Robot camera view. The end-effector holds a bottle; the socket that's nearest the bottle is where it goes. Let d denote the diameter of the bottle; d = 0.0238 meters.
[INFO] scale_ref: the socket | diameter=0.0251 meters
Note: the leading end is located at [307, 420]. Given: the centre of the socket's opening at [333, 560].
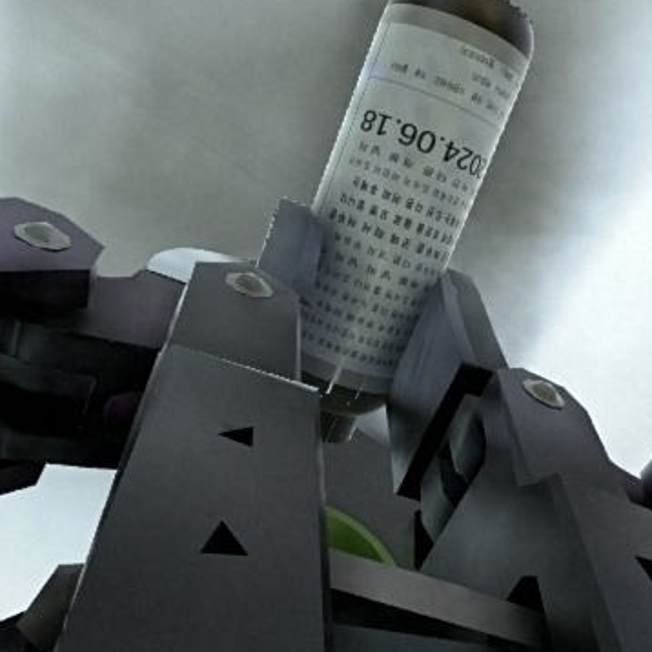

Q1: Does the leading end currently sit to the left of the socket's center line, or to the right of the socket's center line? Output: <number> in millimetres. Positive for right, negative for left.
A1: -17.3
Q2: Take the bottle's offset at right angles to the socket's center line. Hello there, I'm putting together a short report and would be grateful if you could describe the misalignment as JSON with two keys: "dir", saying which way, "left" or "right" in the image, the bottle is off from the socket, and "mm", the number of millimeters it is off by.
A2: {"dir": "left", "mm": 17.3}
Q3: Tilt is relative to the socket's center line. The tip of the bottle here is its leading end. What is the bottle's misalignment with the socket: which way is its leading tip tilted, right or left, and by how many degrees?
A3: Right, 10 degrees
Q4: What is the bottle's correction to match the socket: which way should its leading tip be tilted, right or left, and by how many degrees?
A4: Left, 10 degrees
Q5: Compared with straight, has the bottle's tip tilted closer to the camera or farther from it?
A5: Closer to the camera.
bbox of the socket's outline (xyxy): [271, 509, 392, 618]
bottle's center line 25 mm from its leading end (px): [359, 287]
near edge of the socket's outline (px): [312, 601]
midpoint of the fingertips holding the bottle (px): [355, 290]
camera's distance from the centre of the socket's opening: 13.1 cm
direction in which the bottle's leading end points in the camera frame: [-0.36, 0.91, 0.20]
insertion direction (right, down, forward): [-0.50, 0.80, 0.32]
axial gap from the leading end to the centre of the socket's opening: 21.2 mm
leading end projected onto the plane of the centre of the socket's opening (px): [253, 509]
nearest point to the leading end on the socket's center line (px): [392, 474]
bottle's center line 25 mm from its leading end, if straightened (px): [381, 302]
